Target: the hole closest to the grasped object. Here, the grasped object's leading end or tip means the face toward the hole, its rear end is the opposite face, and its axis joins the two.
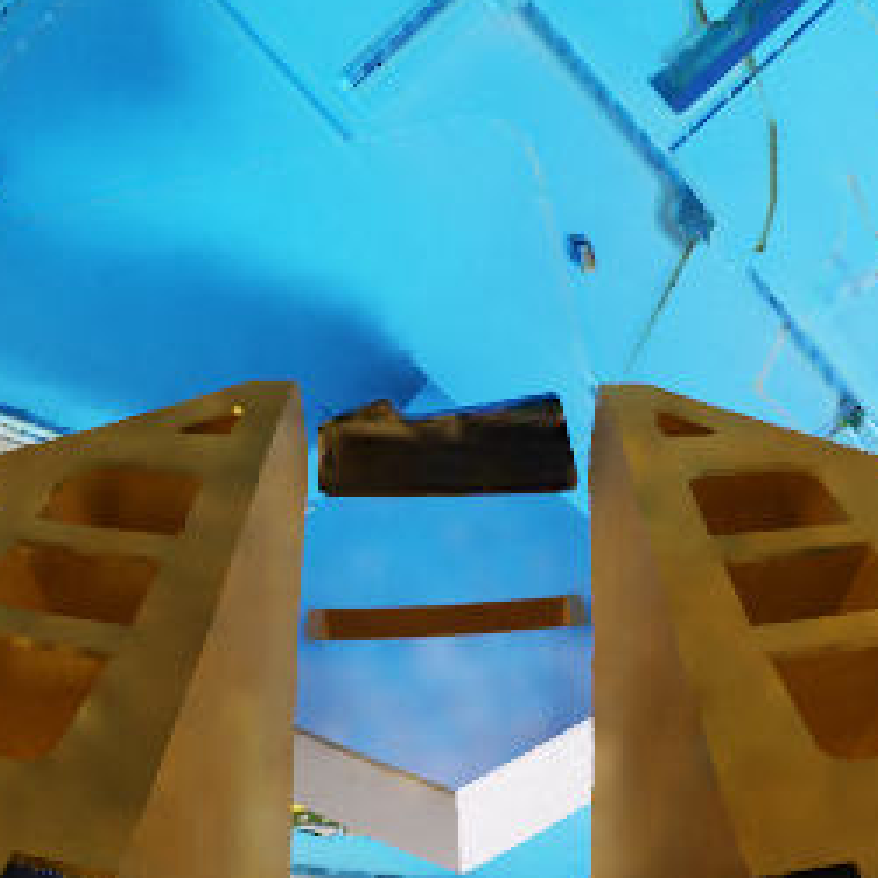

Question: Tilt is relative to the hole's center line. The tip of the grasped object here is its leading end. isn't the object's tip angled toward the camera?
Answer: yes
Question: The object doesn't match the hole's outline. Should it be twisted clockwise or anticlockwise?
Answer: anticlockwise
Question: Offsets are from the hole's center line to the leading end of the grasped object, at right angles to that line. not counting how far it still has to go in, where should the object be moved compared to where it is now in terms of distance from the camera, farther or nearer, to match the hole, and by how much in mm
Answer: farther, 5.1 mm
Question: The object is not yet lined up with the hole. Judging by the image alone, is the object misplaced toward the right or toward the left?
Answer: Toward the right
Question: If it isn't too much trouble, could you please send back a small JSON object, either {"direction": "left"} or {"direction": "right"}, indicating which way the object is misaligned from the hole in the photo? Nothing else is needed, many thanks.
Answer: {"direction": "right"}
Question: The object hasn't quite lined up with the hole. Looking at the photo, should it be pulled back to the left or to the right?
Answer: It should be pulled back to the left.
